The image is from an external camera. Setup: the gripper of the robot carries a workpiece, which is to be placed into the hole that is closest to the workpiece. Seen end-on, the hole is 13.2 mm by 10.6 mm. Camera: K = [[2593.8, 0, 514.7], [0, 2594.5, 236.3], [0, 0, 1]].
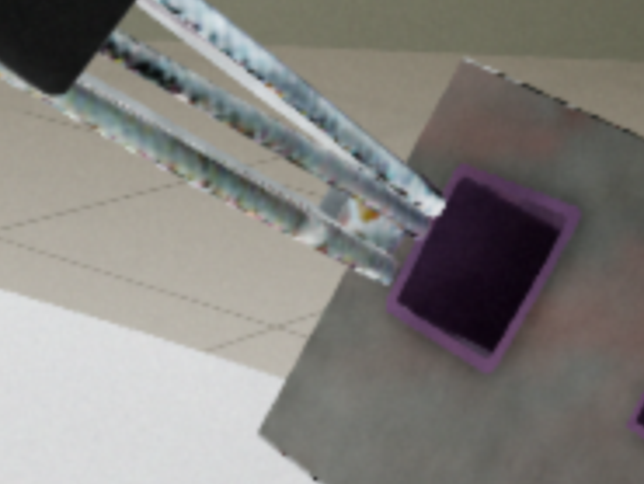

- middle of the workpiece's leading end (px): [410, 233]
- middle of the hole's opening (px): [478, 260]
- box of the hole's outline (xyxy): [392, 165, 569, 361]
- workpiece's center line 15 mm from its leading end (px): [255, 132]
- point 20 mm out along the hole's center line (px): [247, 135]
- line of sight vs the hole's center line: 54.3°
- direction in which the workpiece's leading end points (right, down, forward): [0.63, 0.43, 0.65]
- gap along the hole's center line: 2.5 mm
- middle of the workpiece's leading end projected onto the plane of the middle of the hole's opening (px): [436, 247]
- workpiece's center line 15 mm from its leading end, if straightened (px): [239, 141]

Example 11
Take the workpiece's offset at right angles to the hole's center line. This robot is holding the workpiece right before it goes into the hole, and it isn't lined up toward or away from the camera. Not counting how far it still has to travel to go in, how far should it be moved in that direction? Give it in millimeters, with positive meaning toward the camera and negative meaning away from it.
+4.9 mm

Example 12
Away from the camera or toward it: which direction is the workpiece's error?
Away from the camera.

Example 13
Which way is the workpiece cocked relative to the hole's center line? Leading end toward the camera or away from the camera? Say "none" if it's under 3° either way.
away

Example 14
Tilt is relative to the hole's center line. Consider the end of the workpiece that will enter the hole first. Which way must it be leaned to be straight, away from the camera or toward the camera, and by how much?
Toward the camera, 4.3°

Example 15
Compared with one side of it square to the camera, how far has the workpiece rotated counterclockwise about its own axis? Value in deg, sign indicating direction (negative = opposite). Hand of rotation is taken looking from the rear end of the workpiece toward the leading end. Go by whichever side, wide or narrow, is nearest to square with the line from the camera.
-2.3

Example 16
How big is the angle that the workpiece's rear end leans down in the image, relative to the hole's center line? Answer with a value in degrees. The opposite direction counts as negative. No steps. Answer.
-3.9

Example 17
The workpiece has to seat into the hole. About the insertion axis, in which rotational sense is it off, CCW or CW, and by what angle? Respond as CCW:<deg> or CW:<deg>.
CW:4.3
